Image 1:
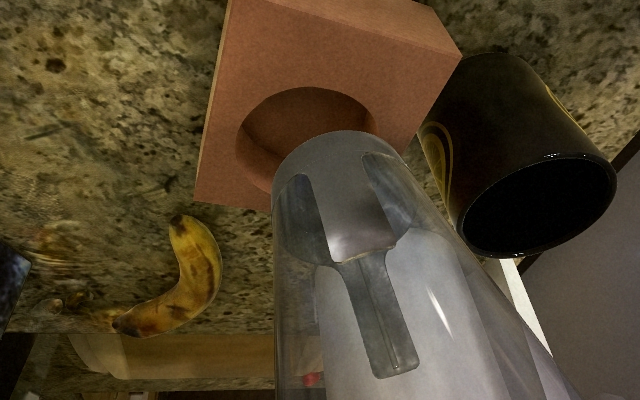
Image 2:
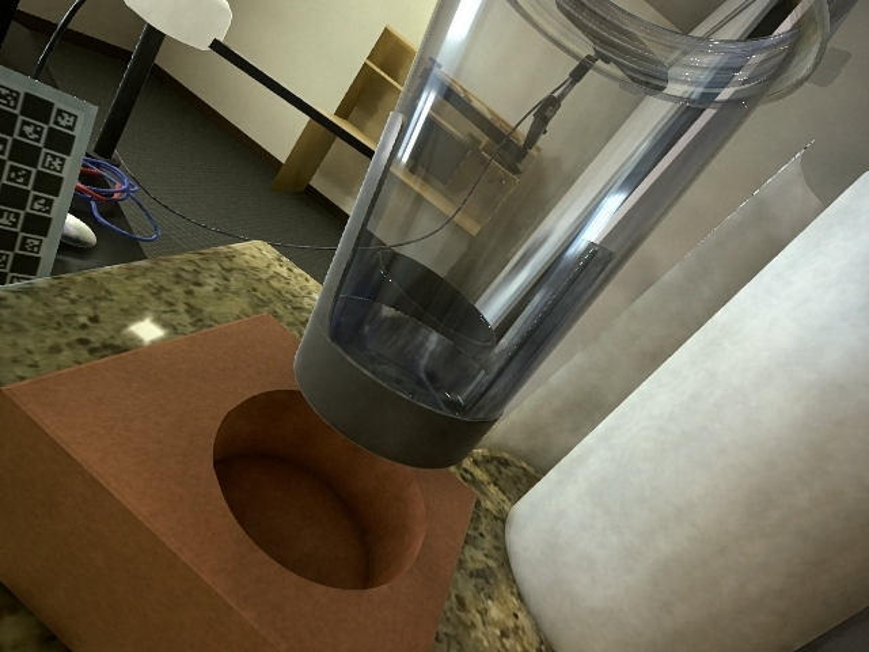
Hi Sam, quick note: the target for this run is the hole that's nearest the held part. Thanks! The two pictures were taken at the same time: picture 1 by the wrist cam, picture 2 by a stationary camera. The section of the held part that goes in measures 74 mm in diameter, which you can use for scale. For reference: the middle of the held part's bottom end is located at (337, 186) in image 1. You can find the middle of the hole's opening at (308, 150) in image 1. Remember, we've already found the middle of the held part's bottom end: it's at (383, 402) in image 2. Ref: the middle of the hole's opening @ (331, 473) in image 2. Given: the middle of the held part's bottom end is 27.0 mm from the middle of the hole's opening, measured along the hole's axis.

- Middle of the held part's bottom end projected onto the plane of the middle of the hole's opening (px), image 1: (331, 151)
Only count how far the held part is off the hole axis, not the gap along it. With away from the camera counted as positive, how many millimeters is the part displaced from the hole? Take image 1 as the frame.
3 mm
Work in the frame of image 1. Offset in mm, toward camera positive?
-3 mm
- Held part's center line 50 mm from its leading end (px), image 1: (361, 257)
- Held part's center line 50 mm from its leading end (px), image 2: (455, 281)
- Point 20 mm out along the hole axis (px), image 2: (363, 435)
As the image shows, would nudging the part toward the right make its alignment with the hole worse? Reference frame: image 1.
Yes
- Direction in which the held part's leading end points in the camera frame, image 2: [-0.50, 0.83, 0.26]
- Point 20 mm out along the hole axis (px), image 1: (311, 175)
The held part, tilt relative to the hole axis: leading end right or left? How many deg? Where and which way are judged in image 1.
Left, 6 degrees
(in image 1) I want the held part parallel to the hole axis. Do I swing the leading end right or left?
Right
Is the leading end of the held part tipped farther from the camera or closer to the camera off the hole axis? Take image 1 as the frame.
Farther
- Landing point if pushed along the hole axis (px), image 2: (343, 452)
